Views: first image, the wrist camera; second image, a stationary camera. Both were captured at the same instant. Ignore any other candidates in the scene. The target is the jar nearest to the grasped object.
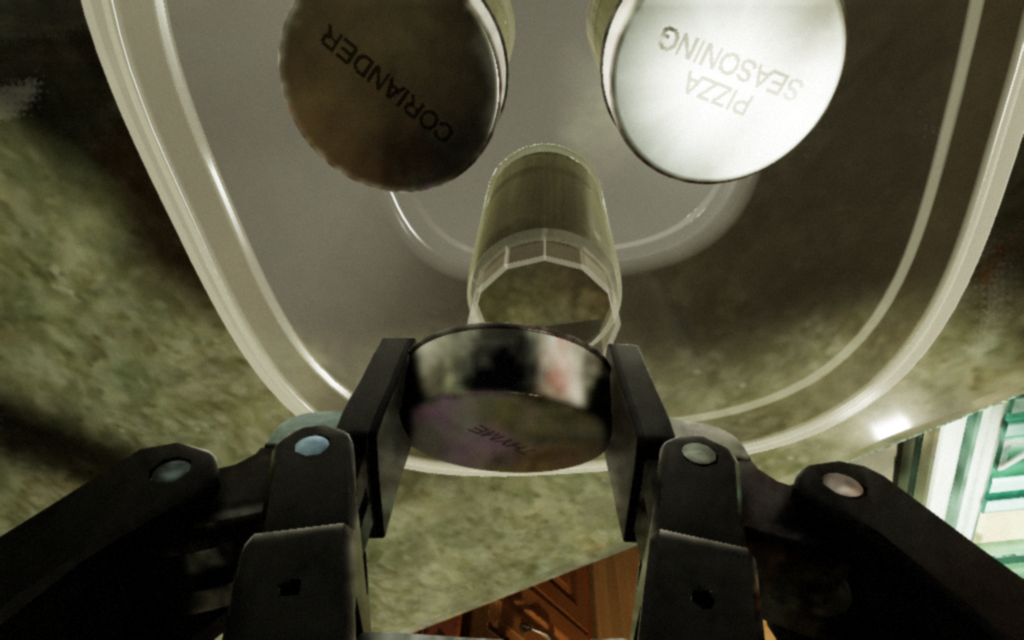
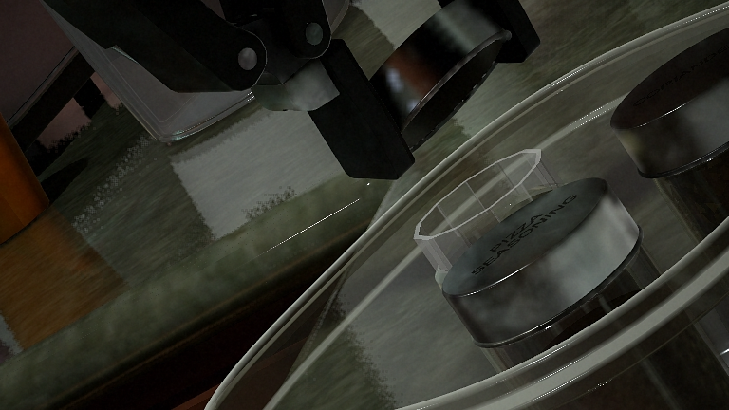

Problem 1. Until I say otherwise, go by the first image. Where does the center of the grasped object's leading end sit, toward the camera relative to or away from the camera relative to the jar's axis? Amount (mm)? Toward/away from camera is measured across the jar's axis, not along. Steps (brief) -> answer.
The first image: leading end at (508, 376), jar at (543, 324)
The second image: leading end at (448, 100), jar at (477, 193)
Let g be the gap along the axis, d the offset away from the first image's camera, and s the offset to the right in the first image
s ≈ -7.6 mm
In the first image it looks 11.3 mm out along the axis: 0.55 g + 0.83 d + 0.04 s = 11.3
In the second image it looks 22.6 mm out along the axis: 0.97 g + 0.21 d - 0.12 s = 22.6
Solving: g = 22.6 mm, d = -1.0 mm
Answer: toward, 1.0 mm
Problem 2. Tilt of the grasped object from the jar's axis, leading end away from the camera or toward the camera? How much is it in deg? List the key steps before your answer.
If it were straight, the grasped object would be seen about 39° from end-on
It's seen about 63° from end-on
Its rear end leans 63 - 39 = 24° away from the camera, so its leading end points toward the camera
Answer: toward, 24°
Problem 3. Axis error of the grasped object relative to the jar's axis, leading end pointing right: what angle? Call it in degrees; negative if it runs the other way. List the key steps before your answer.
Leading end at (508, 376)
10 mm back along its center line: (505, 420)
If it were straight, that would be at (505, 408)
The difference has a component of 0.4 px left
At about 4.91 px/mm, that's 0.4 / 4.91 = 0.1 mm
Its rear end leans asin(0.1 / 10) = 1° that way, so its leading end points right
Answer: 1
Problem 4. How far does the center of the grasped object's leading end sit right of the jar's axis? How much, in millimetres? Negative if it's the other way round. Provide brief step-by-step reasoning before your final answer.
Leading end at (508, 376), jar at (543, 324)
Gap along the axis ≈ 22.5 mm
Pushed straight on, it lands at (512, 319)
Its miss has a component of 30.7 px left
Scale that way ≈ 4.05 px/mm
Offset = 30.7 / 4.05 = 7.6 mm
Answer: -7.6
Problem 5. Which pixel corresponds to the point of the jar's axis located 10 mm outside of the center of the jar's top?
(543, 347)
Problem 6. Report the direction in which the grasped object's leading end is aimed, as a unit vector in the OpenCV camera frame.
[0.06, -0.84, 0.54]
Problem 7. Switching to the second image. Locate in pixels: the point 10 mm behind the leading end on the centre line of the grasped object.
(419, 72)
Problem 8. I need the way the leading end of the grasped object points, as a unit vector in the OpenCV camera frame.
[0.71, 0.69, -0.16]
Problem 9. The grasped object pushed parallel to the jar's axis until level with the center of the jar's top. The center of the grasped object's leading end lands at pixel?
(499, 175)
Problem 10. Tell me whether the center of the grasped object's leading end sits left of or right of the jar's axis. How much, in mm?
right, 7.0 mm
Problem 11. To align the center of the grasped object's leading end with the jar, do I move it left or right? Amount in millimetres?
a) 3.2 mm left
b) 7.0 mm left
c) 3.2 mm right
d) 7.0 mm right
b
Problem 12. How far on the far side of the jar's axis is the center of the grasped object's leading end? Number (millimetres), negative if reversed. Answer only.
3.0
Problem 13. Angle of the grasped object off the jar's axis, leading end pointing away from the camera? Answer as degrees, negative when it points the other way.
-21
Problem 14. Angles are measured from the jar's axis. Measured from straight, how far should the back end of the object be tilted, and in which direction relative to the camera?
21°, toward the camera
